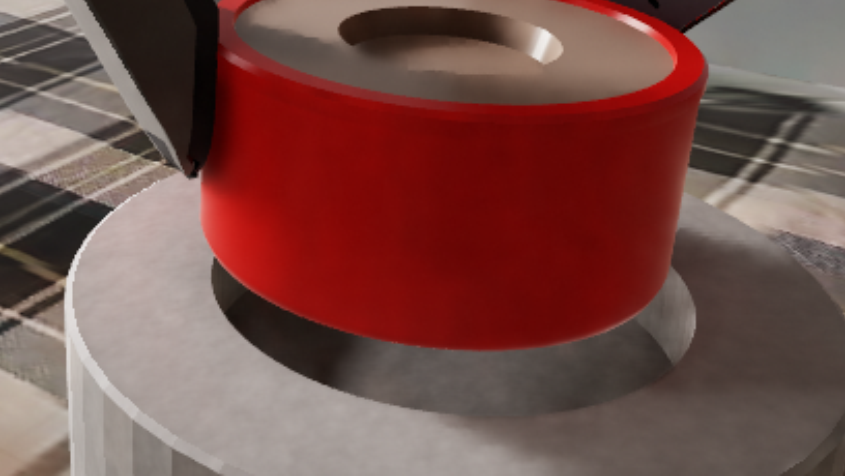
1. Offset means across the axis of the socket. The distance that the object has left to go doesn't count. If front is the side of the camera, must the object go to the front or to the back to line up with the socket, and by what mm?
To the front, 3.1 mm.

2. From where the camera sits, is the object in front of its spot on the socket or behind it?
behind

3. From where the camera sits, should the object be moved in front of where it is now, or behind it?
in front

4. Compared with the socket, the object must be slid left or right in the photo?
Right

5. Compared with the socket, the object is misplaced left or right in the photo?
Left
